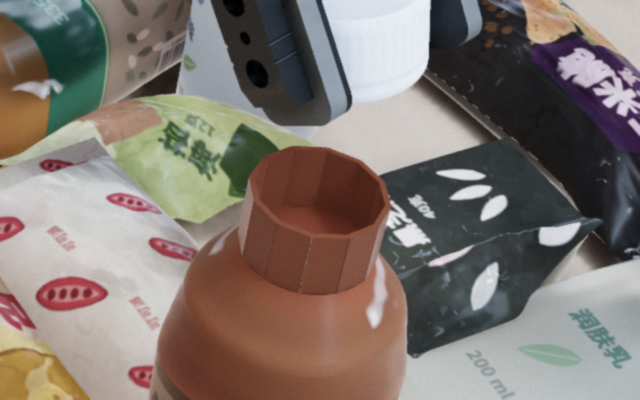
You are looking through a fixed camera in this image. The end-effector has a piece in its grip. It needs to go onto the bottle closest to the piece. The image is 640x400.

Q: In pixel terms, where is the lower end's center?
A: [342, 62]
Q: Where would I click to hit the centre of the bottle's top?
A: [320, 191]
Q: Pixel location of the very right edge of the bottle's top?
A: [390, 207]
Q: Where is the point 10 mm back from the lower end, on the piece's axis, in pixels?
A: [342, 23]
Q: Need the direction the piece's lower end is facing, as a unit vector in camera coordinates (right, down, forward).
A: [0.00, 0.82, 0.57]
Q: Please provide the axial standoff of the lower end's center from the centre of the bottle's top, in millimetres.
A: 27
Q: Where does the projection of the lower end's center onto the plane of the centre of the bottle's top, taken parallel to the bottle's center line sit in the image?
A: [321, 154]
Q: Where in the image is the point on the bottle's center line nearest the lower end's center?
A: [342, 98]
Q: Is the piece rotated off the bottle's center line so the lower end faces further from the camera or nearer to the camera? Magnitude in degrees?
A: 4° nearer
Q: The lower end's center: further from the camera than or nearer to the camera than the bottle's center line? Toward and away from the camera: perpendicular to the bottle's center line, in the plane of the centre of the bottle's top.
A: further
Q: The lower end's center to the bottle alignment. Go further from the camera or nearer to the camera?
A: nearer
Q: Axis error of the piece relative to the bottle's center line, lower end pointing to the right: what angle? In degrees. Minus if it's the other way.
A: 11
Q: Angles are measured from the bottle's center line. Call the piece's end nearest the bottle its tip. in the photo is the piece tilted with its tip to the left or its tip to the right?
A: right
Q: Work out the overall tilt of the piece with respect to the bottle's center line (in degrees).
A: 12
